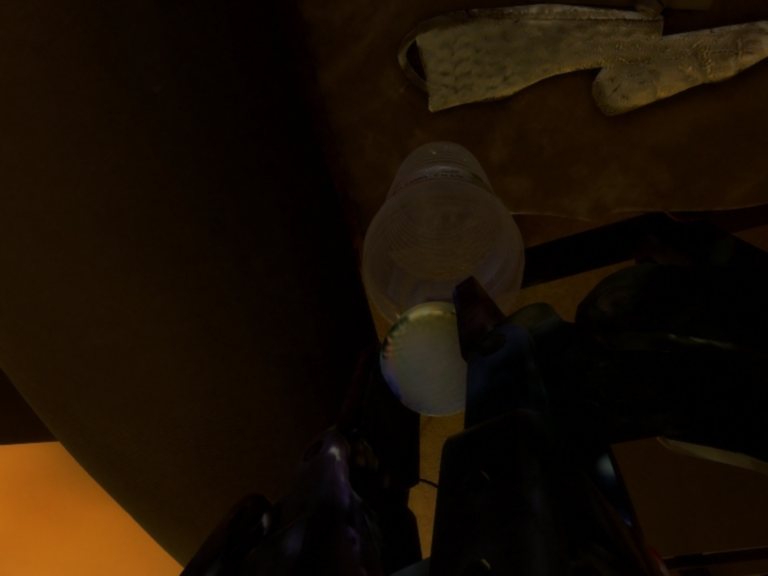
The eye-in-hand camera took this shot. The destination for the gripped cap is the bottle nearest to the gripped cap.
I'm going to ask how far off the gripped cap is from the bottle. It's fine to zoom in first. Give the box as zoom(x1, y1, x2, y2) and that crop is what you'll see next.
zoom(360, 230, 560, 430)
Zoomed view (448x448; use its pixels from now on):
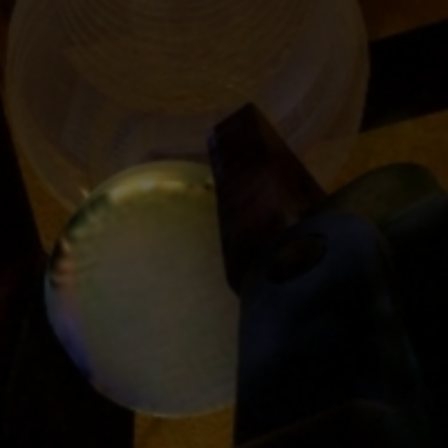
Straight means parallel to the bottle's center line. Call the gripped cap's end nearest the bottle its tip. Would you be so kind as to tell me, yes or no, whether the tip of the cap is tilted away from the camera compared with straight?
Yes
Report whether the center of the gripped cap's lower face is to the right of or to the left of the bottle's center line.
Left
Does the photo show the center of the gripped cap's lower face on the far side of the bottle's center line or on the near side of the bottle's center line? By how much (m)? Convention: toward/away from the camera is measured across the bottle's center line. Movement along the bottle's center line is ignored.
0.000 m
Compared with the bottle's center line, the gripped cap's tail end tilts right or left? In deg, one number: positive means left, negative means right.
8
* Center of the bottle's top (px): (187, 208)
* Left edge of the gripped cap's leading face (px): (62, 270)
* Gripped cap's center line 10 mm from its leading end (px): (163, 301)
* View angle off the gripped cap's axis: 19°
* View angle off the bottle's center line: 32°
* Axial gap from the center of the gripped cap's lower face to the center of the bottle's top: 0.015 m
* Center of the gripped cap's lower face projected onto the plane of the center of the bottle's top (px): (174, 210)
